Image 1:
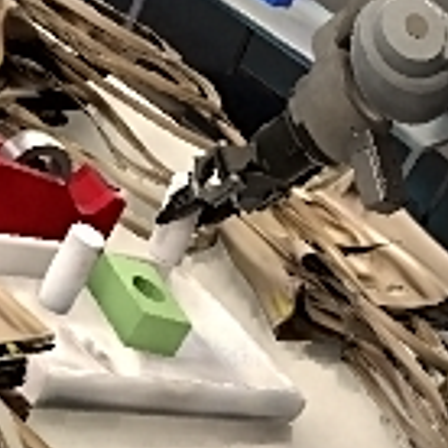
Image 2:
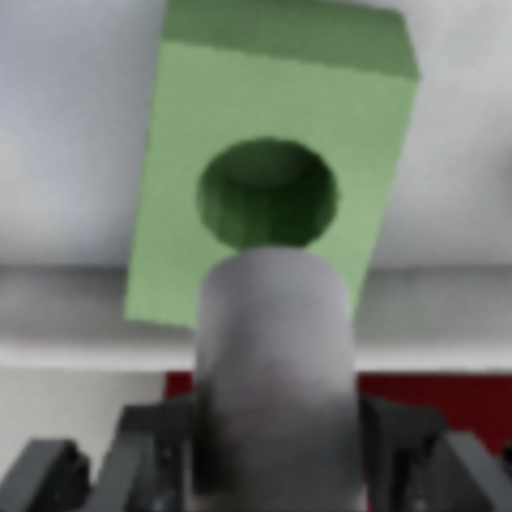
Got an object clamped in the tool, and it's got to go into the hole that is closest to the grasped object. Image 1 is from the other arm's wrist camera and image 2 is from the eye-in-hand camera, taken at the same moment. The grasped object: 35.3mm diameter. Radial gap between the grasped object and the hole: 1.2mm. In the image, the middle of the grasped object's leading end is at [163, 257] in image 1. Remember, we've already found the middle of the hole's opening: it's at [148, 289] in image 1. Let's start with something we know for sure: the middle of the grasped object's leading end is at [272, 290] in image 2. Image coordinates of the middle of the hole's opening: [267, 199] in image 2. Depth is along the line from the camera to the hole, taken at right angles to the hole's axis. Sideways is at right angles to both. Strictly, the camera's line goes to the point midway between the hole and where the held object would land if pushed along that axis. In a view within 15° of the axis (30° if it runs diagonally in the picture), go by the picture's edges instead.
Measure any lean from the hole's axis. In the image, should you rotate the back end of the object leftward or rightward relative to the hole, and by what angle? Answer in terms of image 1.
Rightward, 7.9°
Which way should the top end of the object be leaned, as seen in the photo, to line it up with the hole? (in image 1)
Right
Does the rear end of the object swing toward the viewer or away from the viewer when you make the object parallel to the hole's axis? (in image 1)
toward
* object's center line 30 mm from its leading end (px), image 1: [174, 228]
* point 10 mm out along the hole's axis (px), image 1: [153, 280]
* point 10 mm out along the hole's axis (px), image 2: [267, 221]
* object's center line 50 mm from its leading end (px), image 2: [276, 470]
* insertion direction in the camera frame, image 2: [0.01, -0.52, 0.86]
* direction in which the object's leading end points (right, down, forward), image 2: [0.00, -0.65, 0.76]
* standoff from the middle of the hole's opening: 3.48 cm
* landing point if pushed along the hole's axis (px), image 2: [270, 207]
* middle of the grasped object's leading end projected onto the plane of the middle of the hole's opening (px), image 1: [146, 287]
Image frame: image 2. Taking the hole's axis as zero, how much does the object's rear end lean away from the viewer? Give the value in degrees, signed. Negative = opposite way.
9.5
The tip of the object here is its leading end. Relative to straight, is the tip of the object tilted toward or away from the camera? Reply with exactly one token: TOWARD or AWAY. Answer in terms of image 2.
TOWARD
